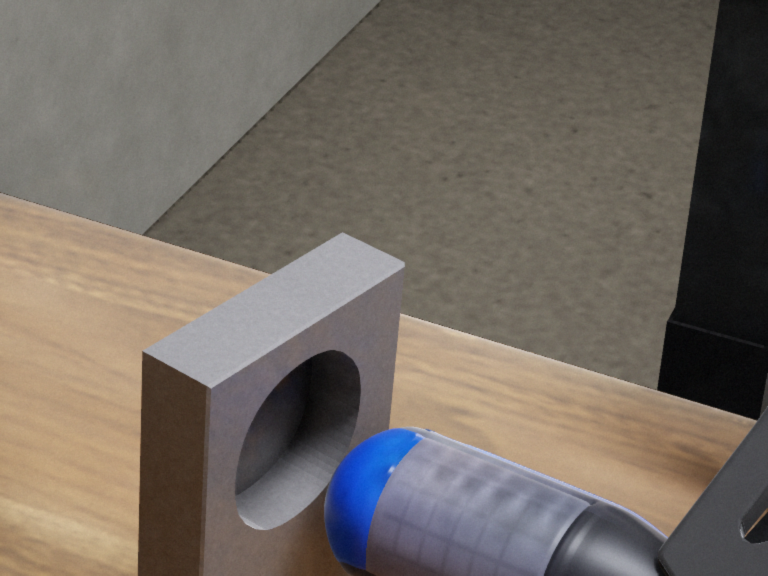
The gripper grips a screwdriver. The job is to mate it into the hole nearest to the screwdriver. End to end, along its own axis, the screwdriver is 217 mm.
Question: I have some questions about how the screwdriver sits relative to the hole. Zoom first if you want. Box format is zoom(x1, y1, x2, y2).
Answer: zoom(170, 136, 610, 576)
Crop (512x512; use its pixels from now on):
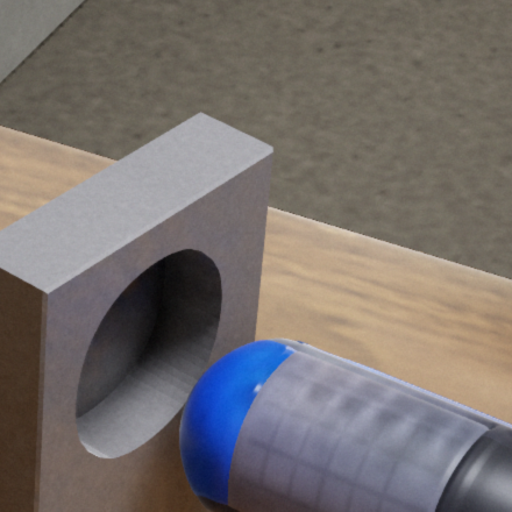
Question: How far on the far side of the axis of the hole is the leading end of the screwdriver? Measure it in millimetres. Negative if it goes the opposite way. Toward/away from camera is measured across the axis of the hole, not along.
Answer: +17.0
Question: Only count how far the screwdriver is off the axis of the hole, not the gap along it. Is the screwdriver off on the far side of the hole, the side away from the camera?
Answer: Yes
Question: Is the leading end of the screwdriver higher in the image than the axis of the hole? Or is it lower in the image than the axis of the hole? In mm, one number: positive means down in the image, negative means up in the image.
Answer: +3.6
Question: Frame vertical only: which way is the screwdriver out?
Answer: Toward the bottom
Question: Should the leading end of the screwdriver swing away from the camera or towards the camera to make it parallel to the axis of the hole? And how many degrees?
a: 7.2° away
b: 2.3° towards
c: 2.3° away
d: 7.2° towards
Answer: c
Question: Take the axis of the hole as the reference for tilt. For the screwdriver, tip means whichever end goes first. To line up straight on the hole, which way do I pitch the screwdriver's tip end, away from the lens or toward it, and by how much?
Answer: Away from the lens, 2.3°
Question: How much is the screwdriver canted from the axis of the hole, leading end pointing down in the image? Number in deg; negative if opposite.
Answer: +5.6
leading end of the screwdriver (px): (199, 405)
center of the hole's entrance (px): (150, 354)
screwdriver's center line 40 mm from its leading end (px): (402, 490)
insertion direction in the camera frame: [-0.79, -0.39, 0.48]
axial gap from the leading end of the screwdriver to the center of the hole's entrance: 3.6 mm
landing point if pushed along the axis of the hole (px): (182, 396)
